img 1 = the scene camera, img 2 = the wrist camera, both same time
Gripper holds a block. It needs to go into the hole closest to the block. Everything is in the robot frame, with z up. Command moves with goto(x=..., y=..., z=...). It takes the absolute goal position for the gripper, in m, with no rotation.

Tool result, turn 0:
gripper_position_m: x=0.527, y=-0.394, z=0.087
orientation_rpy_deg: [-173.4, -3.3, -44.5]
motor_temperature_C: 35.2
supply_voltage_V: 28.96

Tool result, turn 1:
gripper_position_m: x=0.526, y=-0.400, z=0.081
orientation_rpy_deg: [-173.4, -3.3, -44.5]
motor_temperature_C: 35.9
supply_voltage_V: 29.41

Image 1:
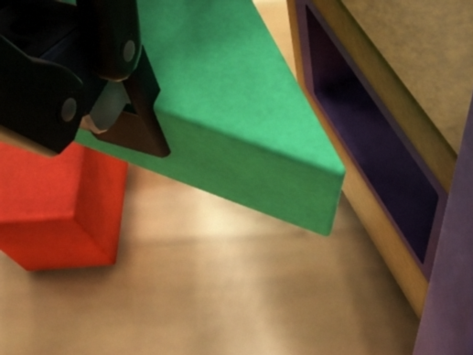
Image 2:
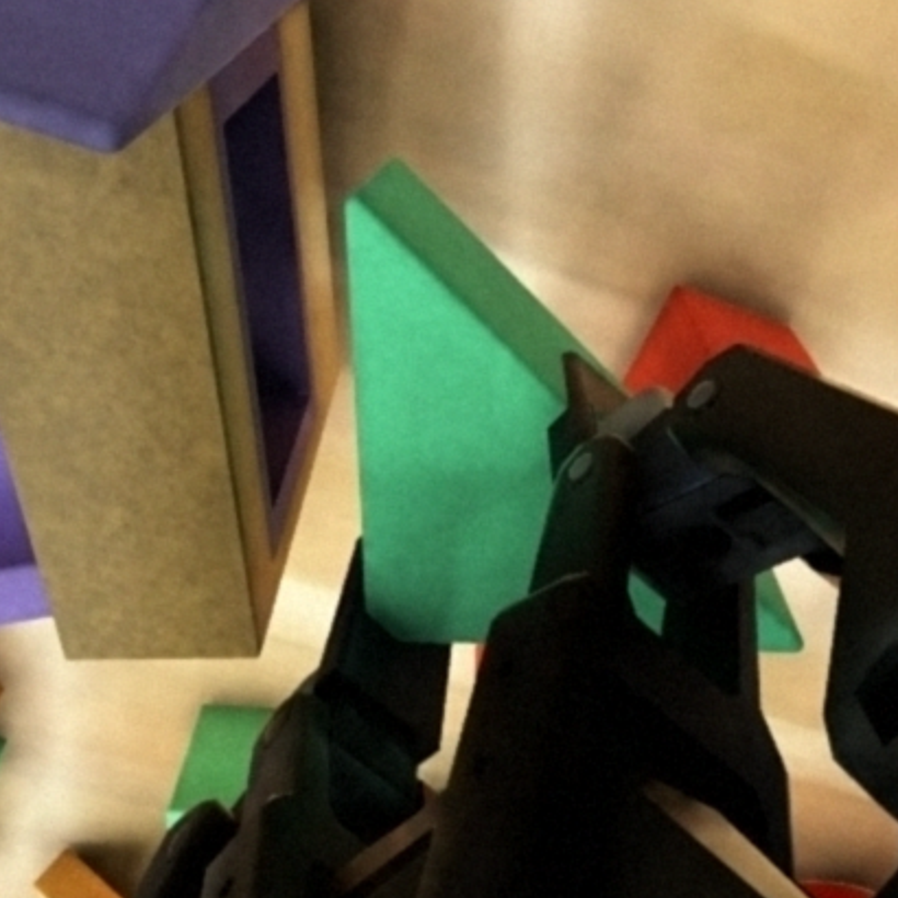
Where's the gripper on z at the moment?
0.081
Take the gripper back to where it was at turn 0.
goto(x=0.527, y=-0.394, z=0.087)
